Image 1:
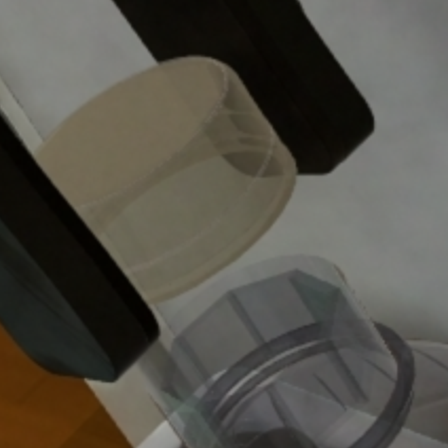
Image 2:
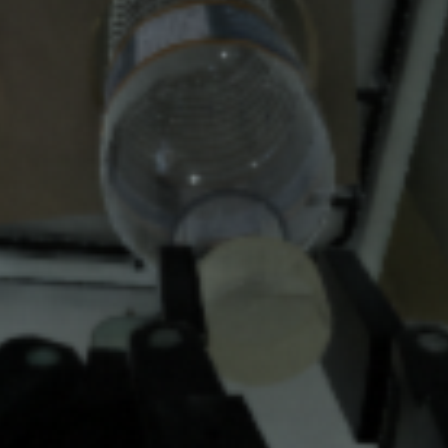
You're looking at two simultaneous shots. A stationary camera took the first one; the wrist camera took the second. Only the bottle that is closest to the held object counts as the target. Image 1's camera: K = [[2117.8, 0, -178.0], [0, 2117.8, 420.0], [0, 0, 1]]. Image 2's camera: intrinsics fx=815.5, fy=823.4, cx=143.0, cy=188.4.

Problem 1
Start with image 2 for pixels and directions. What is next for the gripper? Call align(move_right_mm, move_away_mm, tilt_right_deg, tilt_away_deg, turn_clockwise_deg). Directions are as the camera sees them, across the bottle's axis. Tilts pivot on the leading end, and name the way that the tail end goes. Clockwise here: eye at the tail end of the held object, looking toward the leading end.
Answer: align(-3.5, 3.3, -1, 2, 0)
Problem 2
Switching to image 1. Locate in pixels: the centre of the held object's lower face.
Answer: (181, 226)
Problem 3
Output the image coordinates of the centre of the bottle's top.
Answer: (248, 339)
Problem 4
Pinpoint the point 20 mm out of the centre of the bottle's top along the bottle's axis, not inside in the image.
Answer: (160, 205)
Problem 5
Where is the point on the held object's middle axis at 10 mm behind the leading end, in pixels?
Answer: (135, 156)
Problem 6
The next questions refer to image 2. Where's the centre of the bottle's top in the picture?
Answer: (232, 270)
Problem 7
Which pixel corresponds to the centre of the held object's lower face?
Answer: (253, 294)
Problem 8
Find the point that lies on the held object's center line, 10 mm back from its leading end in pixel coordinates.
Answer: (261, 324)
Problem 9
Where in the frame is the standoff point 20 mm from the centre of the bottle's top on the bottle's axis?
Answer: (242, 329)
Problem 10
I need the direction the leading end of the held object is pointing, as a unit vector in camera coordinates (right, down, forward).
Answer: [-0.02, -0.46, 0.89]
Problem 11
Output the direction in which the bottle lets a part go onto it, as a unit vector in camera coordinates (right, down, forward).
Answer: [0.00, -0.49, 0.87]
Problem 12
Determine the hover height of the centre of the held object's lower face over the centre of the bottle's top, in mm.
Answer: 14
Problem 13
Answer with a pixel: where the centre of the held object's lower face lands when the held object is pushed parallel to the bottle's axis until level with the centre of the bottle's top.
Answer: (246, 255)
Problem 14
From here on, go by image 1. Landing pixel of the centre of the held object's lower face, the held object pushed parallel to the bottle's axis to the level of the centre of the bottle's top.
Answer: (241, 316)
